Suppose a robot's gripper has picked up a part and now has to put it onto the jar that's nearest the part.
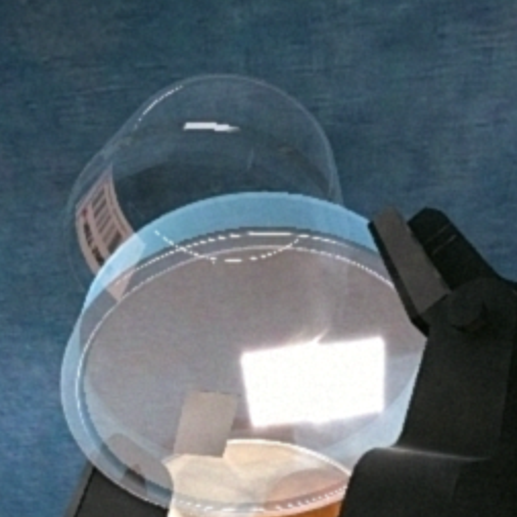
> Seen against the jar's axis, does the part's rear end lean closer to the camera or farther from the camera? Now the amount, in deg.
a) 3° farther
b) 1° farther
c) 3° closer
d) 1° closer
c
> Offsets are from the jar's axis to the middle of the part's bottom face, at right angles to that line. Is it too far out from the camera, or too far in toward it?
Too far out from the camera, 2.8 mm.
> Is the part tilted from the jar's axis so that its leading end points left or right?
Left
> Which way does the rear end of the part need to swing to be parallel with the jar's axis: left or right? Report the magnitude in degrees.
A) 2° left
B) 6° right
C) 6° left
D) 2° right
C
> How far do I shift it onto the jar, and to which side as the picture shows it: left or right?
17.6 mm to the left
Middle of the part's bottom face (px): (258, 346)
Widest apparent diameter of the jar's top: 285 px
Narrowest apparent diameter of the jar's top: 225 px
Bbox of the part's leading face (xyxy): [80, 191, 426, 462]
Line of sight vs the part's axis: 44°
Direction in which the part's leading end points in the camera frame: [-0.08, -0.39, 0.92]
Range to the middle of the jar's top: 13.2 cm
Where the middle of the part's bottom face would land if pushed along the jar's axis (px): (262, 304)
